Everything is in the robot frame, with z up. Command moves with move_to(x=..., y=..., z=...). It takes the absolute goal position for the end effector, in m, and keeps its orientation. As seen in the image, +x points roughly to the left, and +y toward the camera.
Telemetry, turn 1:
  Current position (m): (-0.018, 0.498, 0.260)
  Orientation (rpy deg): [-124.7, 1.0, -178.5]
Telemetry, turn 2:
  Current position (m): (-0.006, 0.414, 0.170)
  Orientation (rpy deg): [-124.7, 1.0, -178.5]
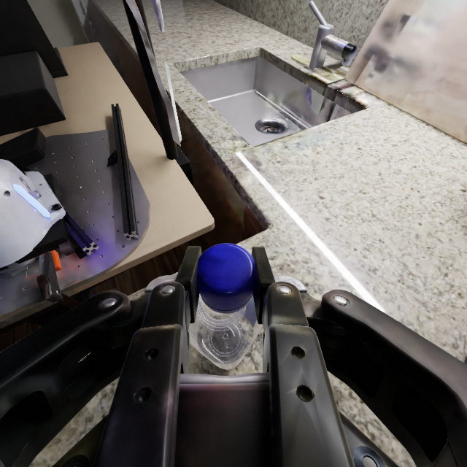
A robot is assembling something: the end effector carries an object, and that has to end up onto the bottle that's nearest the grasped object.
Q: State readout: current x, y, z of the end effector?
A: (-0.006, 0.414, 0.170)
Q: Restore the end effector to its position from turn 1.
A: move_to(x=-0.018, y=0.498, z=0.260)
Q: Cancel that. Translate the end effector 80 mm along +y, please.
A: move_to(x=-0.006, y=0.494, z=0.170)
